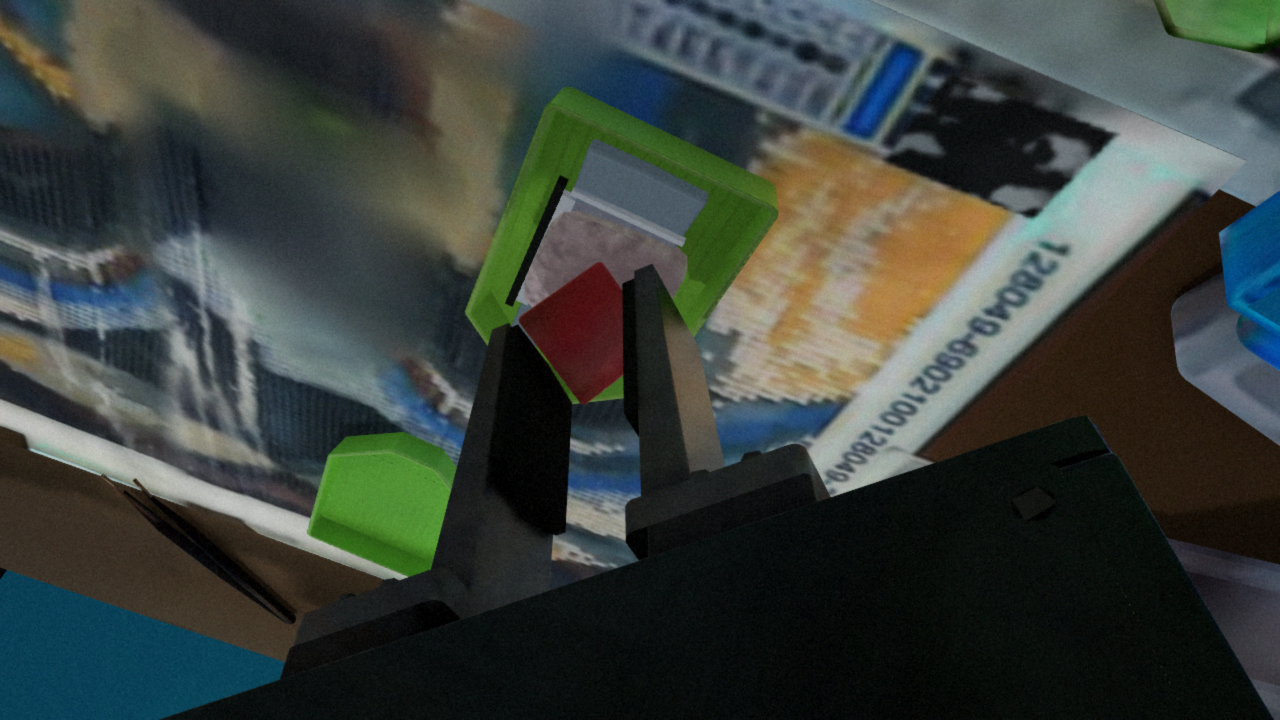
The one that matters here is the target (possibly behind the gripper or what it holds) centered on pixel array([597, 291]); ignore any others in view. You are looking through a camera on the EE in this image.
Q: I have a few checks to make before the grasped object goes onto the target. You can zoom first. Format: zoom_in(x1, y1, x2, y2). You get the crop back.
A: zoom_in(500, 170, 780, 450)
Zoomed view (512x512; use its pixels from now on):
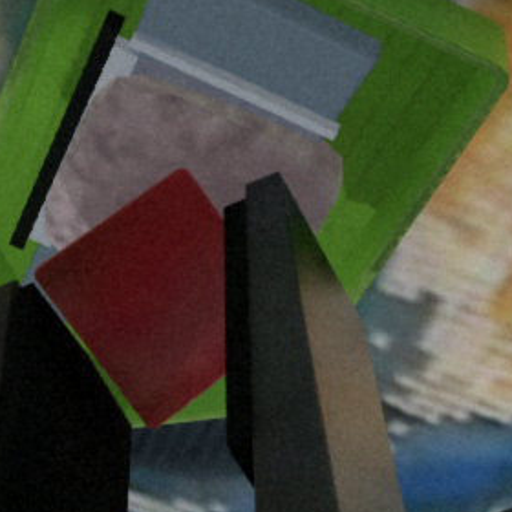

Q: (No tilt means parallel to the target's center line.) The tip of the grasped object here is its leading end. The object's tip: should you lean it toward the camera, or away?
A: toward

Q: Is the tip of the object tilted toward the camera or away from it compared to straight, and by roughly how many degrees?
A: Away from the camera, 29°

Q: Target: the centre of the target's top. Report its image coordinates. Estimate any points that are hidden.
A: [178, 222]

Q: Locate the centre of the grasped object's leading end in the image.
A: [168, 298]

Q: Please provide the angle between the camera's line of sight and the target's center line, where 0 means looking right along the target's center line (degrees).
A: 50

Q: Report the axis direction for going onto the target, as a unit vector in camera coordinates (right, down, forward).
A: [0.24, -0.76, 0.60]

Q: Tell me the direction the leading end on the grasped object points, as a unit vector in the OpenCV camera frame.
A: [0.10, -0.40, 0.91]

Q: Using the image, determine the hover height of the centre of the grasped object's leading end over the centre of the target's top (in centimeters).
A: 1.14

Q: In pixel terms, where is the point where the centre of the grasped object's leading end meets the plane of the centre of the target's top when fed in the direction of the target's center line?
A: [194, 227]
